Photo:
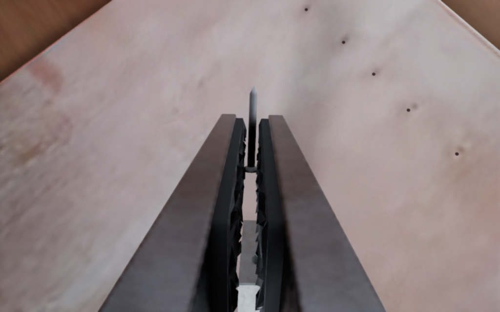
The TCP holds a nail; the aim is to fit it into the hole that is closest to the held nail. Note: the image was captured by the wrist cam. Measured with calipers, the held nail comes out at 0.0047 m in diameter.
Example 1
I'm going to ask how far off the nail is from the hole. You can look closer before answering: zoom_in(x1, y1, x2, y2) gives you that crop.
zoom_in(90, 30, 370, 310)
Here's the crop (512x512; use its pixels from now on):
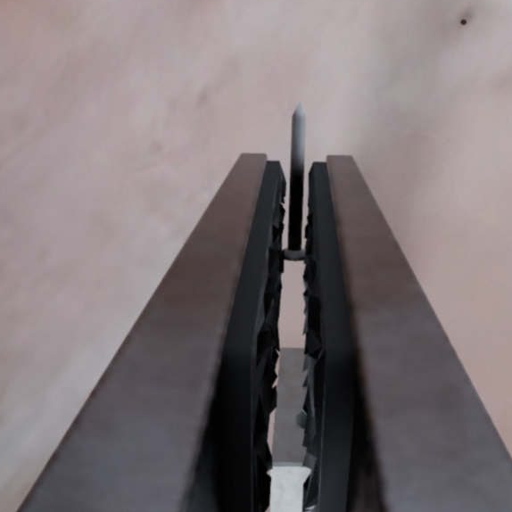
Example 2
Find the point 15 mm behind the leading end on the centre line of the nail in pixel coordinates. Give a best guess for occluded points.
[297, 161]
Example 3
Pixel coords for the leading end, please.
[294, 257]
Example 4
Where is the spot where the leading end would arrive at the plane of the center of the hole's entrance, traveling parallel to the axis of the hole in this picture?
[290, 439]
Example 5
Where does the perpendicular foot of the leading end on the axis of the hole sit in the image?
[318, 247]
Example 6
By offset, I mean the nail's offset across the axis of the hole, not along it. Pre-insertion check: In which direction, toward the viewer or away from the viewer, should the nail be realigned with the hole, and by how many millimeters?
Away from the viewer, 6.2 mm
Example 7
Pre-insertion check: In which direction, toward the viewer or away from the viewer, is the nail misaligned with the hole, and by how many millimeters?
Toward the viewer, 6.2 mm
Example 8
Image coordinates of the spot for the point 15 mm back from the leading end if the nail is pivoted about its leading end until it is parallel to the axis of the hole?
[295, 161]
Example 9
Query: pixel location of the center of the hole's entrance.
[313, 420]
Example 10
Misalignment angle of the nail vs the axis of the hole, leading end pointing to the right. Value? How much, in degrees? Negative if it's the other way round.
-1
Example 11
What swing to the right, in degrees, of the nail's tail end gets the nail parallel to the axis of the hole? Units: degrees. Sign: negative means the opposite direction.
-1
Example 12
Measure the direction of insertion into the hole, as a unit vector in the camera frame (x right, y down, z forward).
[-0.02, 0.97, 0.23]
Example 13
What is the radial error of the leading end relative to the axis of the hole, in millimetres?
7.3 mm
